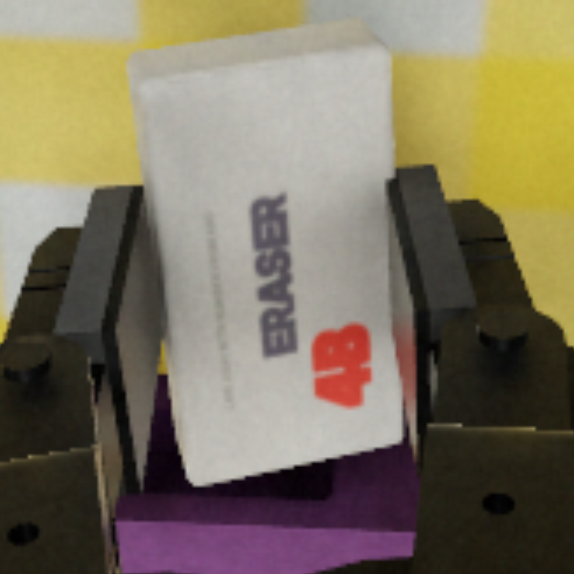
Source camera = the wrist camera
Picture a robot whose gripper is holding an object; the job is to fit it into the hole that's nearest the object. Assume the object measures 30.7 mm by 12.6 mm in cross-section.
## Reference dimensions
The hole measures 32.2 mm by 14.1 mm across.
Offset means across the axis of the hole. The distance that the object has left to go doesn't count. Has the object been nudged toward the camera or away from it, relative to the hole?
Toward it
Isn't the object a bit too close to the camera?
Yes
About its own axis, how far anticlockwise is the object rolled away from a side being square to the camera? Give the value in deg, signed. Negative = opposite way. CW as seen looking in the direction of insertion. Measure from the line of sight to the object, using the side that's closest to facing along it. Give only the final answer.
11.4
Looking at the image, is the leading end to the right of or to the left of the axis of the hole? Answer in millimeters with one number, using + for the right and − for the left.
9
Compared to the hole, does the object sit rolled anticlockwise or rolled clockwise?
Anticlockwise
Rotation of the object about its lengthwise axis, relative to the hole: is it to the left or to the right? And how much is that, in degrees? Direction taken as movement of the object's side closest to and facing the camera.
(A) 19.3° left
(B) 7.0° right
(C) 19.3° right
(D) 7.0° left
C
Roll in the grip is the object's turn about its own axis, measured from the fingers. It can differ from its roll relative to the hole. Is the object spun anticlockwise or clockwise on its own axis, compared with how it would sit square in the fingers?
Anticlockwise
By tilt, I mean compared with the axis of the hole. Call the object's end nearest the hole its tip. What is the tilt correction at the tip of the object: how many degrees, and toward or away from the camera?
22.2° away from the camera
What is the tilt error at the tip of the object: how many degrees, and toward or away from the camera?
22.2° toward the camera
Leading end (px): [289, 442]
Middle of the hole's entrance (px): [224, 452]
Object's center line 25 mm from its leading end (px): [276, 290]
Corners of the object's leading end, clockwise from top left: [175, 438], [379, 396], [407, 446], [190, 493]
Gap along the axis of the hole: 5 mm
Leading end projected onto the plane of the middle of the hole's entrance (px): [291, 462]
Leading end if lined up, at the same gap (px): [221, 433]
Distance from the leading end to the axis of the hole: 10 mm
